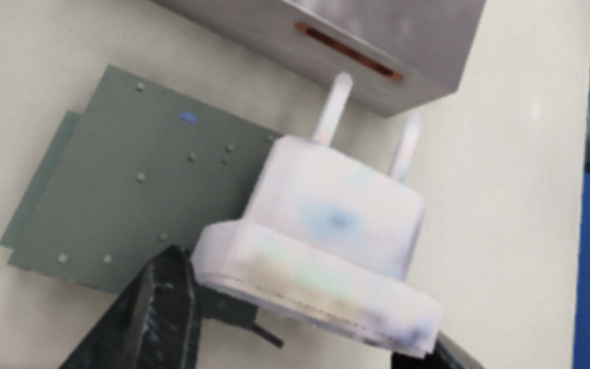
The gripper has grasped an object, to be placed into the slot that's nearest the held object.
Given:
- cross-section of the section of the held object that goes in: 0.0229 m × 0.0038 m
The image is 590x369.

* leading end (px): x=382, y=94
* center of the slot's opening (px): x=350, y=52
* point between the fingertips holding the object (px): x=293, y=290
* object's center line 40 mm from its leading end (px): x=319, y=273
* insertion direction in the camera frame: [0.32, -0.88, 0.35]
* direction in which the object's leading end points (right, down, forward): [0.30, -0.86, 0.41]
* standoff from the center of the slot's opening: 9.3 mm
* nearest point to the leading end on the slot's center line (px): x=336, y=87
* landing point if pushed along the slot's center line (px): x=395, y=58
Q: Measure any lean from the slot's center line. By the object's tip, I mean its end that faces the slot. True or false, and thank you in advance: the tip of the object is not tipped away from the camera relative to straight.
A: False
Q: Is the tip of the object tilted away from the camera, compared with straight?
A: Yes
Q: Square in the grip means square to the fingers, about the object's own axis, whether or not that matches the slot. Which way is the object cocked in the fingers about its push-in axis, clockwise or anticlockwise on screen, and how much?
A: clockwise, 3.3°
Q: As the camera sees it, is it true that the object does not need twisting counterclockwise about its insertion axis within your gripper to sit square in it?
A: No
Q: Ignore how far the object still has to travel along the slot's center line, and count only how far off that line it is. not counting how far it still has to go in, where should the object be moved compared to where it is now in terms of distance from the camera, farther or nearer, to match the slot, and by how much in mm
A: farther, 6.4 mm
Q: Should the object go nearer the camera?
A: No
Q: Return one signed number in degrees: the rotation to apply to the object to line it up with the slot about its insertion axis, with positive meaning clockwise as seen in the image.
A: -3.9
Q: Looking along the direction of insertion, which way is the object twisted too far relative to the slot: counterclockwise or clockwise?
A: clockwise
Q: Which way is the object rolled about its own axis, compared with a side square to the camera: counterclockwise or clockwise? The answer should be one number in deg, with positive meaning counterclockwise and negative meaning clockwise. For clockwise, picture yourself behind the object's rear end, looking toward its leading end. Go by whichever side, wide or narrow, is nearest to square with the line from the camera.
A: -23.8
